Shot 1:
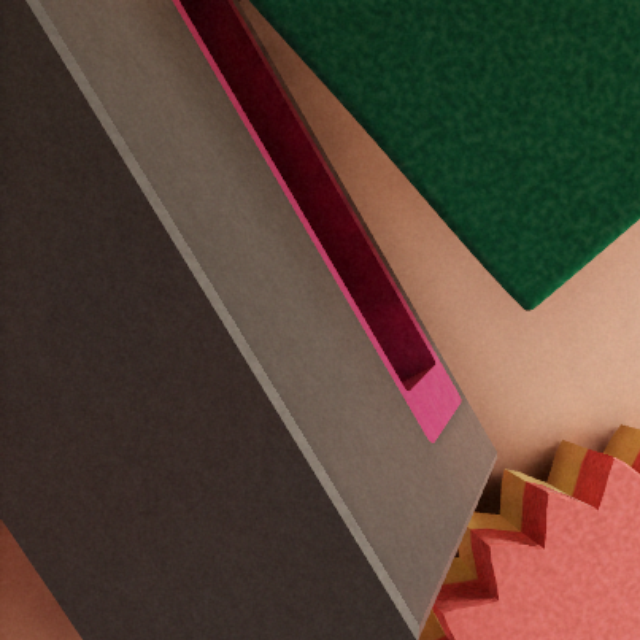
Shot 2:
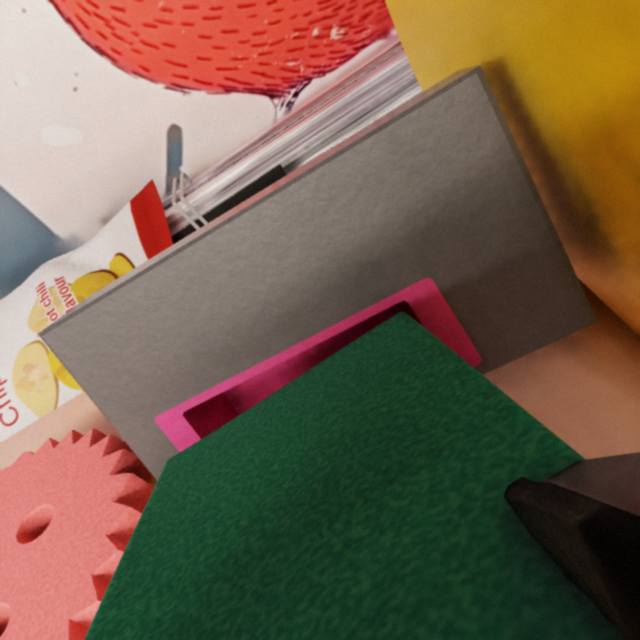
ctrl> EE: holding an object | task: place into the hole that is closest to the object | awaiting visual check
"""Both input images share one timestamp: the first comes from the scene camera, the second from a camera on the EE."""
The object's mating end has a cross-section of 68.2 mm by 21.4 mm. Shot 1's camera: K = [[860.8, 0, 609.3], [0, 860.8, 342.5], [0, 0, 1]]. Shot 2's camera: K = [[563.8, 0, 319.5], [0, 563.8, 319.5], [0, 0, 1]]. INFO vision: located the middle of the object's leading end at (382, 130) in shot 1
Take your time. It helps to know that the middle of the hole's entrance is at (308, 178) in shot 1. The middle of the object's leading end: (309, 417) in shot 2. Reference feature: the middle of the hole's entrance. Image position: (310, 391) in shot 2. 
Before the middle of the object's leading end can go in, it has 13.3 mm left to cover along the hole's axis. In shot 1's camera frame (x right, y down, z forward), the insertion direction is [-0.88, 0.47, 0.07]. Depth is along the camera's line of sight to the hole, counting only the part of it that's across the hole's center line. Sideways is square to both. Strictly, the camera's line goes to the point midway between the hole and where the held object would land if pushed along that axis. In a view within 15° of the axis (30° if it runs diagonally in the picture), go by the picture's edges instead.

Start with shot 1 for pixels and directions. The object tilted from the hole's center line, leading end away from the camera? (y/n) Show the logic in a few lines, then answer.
If it were straight, the object would be seen about 80° from end-on
It's seen about 77° from end-on
Its tail end leans 80 - 77 = 3° towards the camera, so its leading end points away from the camera
=> yes
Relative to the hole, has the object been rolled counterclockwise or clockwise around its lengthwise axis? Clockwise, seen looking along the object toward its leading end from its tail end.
counterclockwise
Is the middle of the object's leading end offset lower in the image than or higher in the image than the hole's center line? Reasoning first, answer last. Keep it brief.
Leading end at (382, 130), hole at (308, 178)
Gap along the axis ≈ 13.3 mm
Pushed straight in, it lands at (305, 173)
Its miss has a component of 5.4 px up in the image
Scale that way ≈ 7.08 px/mm
Offset = 5.4 / 7.08 = 0.8 mm
=> higher
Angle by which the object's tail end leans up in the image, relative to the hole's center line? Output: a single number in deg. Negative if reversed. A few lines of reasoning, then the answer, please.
Leading end at (382, 130)
20 mm back along its center line: (481, 37)
If it were straight, that would be at (500, 64)
The difference has a component of 32.3 px up in the image
At about 7.31 px/mm, that's 32.3 / 7.31 = 4.4 mm
Its tail end leans asin(4.4 / 20) = 13° that way, so its leading end points down in the image
=> 13
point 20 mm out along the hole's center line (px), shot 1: (424, 113)
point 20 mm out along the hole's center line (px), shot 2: (303, 434)
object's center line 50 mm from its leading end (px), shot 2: (323, 537)
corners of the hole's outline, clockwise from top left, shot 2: (181, 413), (408, 295), (449, 368), (226, 473)
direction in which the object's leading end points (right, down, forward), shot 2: [-0.06, -0.19, 0.98]
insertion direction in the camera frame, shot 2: [0.07, -0.37, 0.93]
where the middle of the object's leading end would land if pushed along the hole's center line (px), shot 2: (313, 390)
